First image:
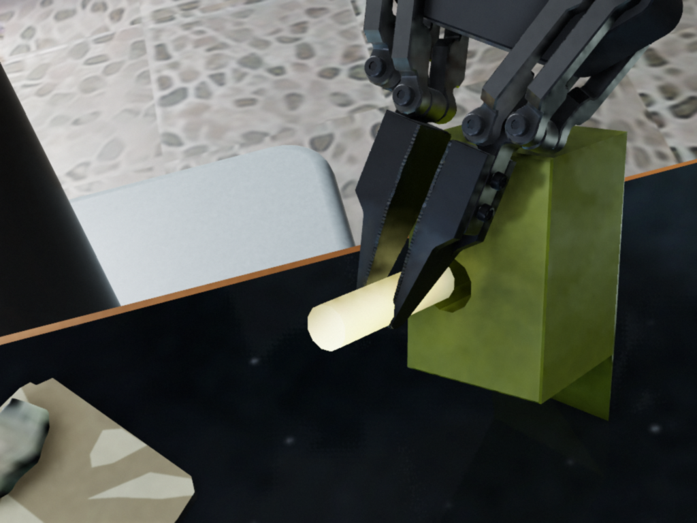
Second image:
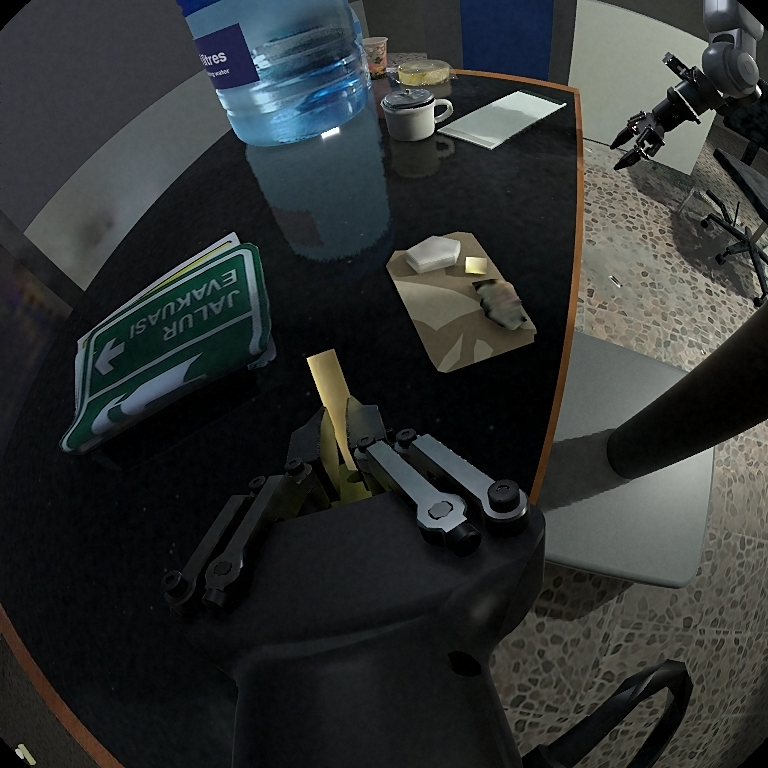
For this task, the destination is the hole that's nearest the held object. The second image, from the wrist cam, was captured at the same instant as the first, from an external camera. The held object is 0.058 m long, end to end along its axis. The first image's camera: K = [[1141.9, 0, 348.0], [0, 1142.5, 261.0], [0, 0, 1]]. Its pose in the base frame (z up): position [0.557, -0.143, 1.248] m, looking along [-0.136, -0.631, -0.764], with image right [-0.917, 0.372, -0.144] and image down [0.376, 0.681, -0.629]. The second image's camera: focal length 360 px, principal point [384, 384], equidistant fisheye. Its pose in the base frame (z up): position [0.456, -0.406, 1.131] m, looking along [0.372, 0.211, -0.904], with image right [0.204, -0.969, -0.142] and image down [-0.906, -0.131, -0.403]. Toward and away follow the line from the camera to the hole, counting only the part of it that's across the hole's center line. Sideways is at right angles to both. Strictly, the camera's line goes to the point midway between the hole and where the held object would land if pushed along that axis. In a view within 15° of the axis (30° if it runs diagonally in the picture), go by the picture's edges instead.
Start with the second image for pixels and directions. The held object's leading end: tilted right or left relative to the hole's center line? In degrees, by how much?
0 deg
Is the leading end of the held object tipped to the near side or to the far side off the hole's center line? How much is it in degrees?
1 deg to the far side
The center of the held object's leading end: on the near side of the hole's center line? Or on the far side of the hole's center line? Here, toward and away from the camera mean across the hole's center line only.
near side
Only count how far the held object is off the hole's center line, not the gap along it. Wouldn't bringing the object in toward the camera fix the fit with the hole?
No
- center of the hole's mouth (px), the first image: [446, 284]
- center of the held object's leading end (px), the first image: [436, 280]
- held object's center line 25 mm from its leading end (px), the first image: [392, 299]
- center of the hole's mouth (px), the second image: [364, 474]
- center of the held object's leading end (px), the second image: [360, 464]
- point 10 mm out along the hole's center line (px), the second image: [357, 456]
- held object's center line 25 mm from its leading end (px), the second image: [343, 418]
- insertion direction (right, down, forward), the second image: [0.33, 0.94, 0.11]
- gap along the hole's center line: 7 mm
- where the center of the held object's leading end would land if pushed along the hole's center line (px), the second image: [365, 476]
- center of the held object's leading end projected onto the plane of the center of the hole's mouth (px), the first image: [447, 274]
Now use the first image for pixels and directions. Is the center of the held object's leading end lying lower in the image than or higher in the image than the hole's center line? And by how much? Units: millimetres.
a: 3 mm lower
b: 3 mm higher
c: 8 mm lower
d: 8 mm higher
b
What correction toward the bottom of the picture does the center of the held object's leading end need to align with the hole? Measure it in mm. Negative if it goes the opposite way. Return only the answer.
3
